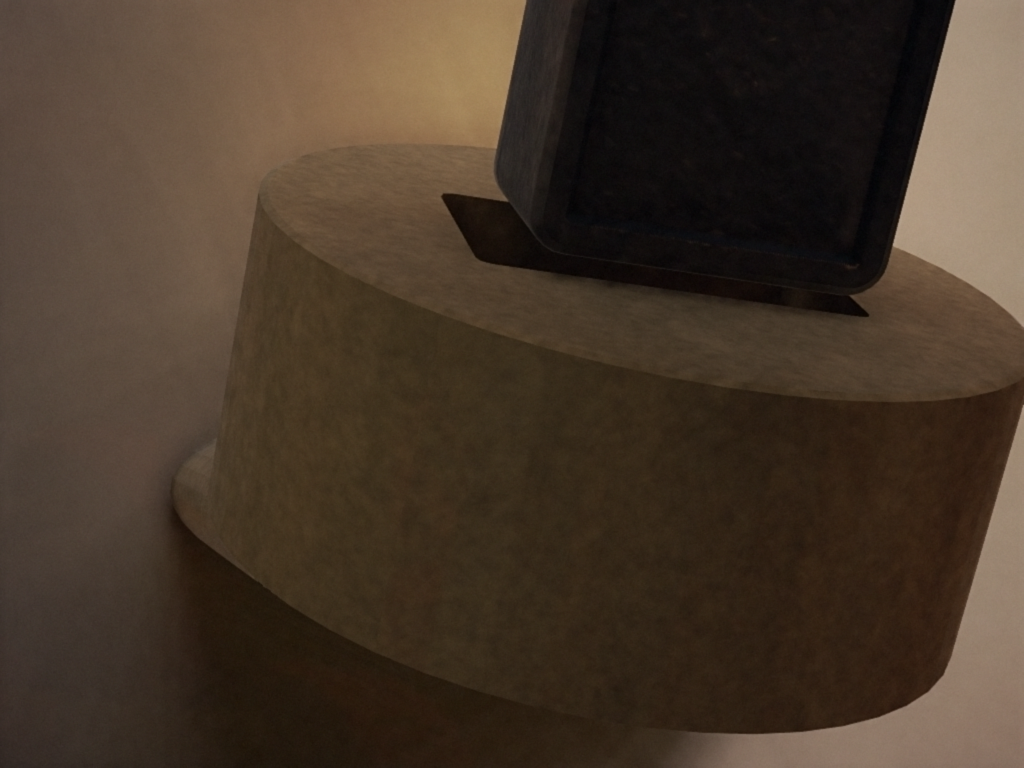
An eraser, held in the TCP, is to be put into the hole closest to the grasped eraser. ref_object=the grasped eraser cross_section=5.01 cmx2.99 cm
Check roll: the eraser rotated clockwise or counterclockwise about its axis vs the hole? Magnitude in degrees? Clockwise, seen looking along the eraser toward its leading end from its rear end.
0°

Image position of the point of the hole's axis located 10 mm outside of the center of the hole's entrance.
(664, 184)

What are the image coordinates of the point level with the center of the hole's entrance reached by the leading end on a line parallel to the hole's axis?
(674, 265)

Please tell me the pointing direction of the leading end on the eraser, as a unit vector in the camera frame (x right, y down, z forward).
[-0.20, 0.94, 0.29]

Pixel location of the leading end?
(678, 248)

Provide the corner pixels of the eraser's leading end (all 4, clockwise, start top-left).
(495, 197), (802, 244), (870, 302), (537, 253)

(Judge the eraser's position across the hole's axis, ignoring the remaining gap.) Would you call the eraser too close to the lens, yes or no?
Yes

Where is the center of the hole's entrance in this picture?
(648, 252)

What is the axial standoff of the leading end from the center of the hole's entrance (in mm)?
3 mm

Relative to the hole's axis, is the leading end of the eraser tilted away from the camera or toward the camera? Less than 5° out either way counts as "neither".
neither
